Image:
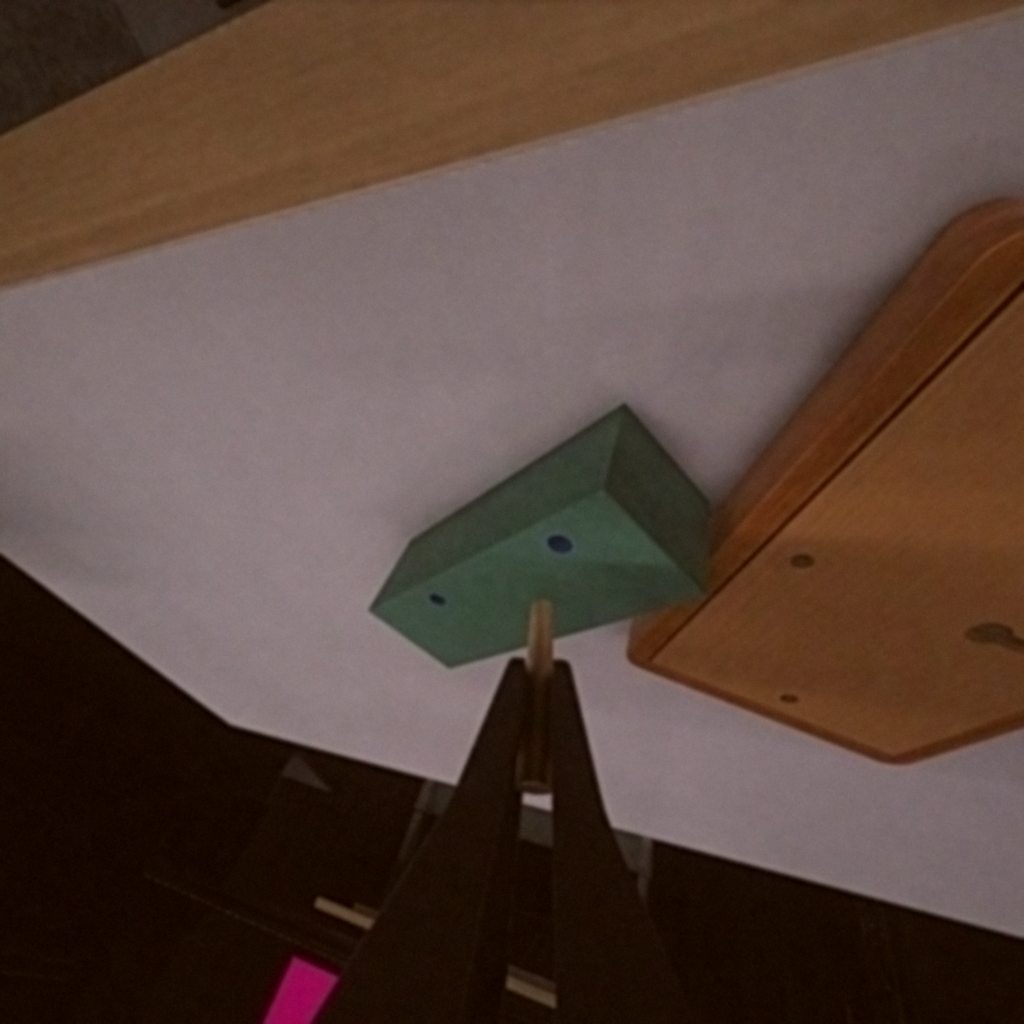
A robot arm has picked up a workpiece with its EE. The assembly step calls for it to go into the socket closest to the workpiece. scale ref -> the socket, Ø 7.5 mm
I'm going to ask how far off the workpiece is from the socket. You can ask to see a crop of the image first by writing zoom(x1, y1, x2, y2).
zoom(410, 480, 640, 710)
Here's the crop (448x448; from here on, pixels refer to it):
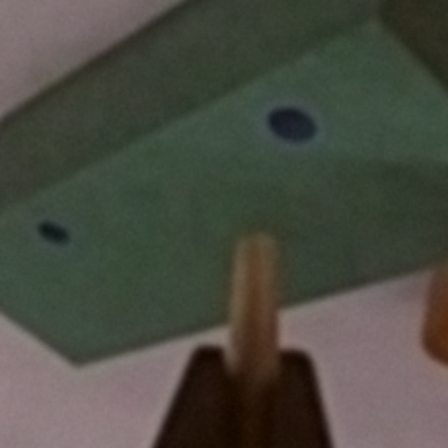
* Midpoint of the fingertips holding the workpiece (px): [254, 369]
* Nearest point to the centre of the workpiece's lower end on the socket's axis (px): [255, 243]
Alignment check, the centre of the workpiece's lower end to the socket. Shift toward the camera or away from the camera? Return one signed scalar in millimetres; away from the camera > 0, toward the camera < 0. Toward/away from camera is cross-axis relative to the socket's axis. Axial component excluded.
0
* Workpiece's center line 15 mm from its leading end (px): [253, 354]
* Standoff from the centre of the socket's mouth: 21 mm
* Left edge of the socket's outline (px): [266, 117]
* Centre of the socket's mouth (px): [291, 125]
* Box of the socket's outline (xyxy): [266, 106, 317, 143]
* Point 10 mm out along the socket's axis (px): [275, 178]
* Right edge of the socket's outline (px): [317, 133]
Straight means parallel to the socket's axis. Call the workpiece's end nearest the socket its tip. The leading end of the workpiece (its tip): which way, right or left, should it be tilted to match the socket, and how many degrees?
Right, 13°
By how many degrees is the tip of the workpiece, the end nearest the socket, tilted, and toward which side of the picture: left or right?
13° to the left
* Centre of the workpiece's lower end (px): [257, 244]
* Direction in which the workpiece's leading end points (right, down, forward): [0.08, -0.71, 0.70]
